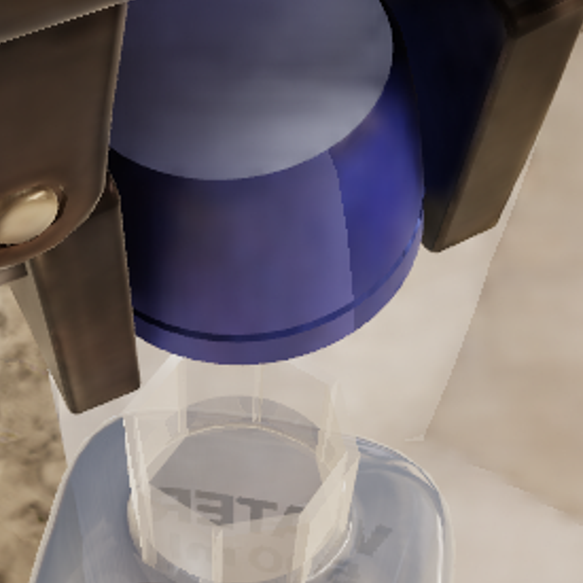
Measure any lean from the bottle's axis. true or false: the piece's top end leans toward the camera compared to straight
true
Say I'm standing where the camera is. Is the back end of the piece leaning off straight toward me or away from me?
Toward
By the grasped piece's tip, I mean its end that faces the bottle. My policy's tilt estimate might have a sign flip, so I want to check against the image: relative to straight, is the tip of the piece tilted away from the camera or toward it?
The tip is tilted away from the camera.
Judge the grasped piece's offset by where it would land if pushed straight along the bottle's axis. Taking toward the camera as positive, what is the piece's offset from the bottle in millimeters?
-4.7 mm
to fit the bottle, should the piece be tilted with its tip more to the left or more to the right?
left
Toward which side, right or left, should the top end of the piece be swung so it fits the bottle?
right
